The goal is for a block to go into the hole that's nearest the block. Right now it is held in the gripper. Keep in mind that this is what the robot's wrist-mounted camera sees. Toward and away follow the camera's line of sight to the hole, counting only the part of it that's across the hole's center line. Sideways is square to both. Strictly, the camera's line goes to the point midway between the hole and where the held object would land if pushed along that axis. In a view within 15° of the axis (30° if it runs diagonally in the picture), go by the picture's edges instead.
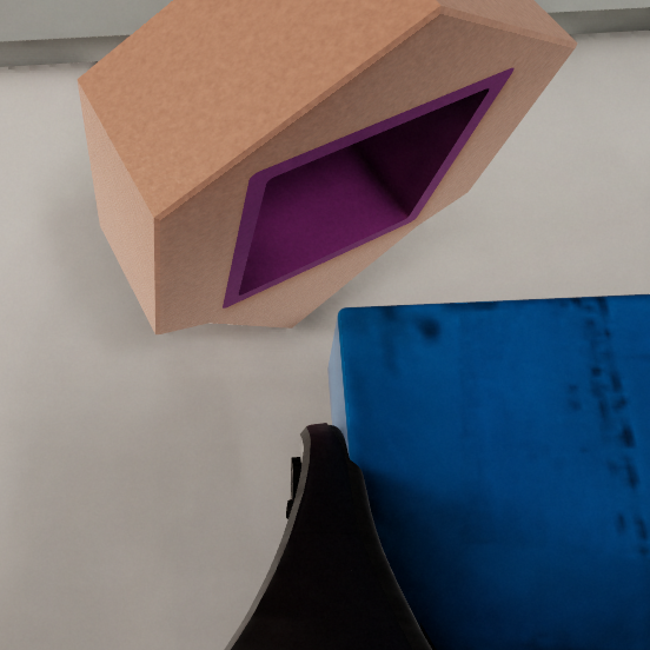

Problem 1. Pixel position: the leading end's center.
(465, 335)

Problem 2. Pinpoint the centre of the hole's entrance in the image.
(351, 202)

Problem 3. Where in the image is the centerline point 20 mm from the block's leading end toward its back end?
(482, 449)

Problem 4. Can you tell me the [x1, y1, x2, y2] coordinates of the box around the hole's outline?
[237, 86, 491, 296]

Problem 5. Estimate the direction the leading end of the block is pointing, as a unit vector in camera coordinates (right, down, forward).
[-0.01, -0.93, 0.36]

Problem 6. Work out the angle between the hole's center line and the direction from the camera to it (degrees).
70

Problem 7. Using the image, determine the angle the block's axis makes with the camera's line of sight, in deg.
78

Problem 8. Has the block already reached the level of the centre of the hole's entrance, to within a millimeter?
no

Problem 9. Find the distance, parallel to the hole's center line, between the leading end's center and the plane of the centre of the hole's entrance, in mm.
35.3 mm

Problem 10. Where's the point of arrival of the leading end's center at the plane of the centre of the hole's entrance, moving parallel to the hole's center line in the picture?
(358, 188)

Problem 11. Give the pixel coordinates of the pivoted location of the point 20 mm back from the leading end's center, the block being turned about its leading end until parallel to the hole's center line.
(537, 434)

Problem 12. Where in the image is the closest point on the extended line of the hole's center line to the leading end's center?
(453, 345)

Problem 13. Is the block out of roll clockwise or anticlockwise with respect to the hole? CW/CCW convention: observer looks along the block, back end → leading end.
anticlockwise

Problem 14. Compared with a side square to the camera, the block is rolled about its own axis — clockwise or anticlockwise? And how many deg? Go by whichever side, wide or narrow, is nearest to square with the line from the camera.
14° clockwise

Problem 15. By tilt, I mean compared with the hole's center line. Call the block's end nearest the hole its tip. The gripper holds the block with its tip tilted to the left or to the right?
The tip is tilted to the right.

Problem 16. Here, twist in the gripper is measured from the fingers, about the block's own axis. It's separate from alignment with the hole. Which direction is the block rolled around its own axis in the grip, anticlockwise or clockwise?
anticlockwise

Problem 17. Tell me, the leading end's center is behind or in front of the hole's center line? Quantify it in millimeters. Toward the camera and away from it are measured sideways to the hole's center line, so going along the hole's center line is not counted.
4.9 mm in front

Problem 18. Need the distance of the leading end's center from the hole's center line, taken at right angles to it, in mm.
5.7
